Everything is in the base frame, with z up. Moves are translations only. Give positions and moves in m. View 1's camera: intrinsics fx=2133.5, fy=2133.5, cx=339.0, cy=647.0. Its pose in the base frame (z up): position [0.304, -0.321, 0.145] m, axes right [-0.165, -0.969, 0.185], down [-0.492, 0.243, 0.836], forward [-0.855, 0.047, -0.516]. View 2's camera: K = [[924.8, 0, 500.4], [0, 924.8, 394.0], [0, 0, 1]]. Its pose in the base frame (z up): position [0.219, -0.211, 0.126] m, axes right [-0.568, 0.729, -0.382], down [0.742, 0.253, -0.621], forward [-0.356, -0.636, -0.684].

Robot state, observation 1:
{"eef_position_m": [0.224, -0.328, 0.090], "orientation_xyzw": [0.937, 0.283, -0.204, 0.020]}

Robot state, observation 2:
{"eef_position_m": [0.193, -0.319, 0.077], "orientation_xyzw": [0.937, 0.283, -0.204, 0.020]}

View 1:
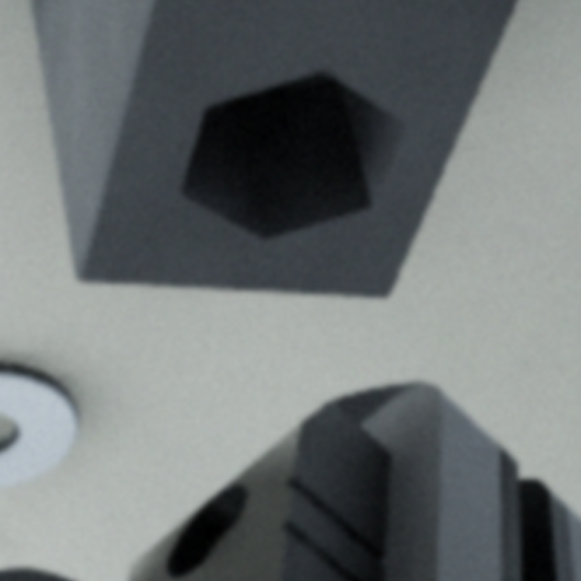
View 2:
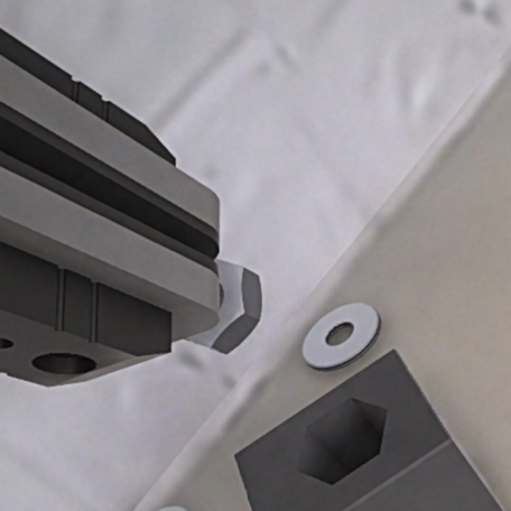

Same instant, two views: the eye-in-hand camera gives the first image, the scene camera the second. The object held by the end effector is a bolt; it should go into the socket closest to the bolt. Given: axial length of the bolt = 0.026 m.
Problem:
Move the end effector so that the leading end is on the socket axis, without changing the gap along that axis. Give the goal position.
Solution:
[0.193, -0.317, 0.077]
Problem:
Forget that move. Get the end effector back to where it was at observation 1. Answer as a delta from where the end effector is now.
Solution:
[0.031, -0.009, 0.013]
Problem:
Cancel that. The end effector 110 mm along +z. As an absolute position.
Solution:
[0.193, -0.319, 0.187]
